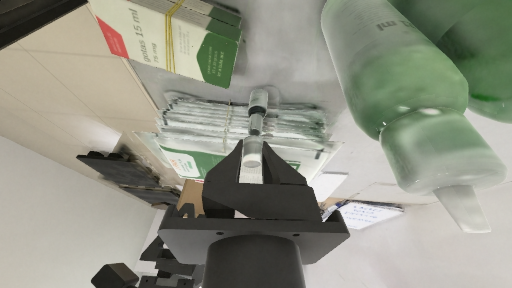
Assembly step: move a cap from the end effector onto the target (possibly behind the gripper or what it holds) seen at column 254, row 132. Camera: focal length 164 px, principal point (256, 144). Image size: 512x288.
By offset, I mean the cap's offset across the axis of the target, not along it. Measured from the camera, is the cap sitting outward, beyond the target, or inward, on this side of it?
Inward
